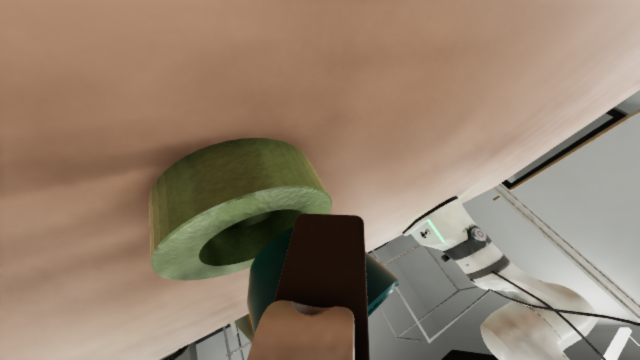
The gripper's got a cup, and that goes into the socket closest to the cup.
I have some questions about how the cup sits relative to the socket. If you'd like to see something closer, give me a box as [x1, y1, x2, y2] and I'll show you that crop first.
[130, 110, 370, 350]
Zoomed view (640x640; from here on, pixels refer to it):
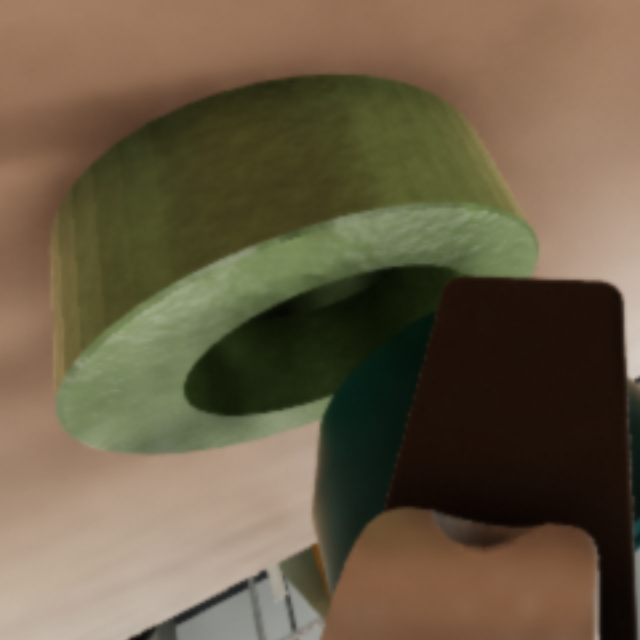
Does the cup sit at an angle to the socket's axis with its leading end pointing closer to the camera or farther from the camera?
Farther
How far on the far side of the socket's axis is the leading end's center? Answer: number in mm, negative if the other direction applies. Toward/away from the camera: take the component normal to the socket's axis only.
-6
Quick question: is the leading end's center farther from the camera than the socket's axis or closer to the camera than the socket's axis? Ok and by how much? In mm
Closer, 6 mm
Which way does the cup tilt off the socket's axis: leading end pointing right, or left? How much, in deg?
Left, 10°
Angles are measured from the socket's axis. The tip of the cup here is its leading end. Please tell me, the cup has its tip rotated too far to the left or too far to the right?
Too far to the left.
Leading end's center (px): [426, 378]
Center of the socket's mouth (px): [344, 345]
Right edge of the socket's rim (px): [472, 292]
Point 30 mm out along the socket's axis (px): [391, 488]
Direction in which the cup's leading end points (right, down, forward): [-0.59, -0.58, 0.56]
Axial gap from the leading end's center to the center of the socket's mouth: 15 mm
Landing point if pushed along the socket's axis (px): [400, 311]
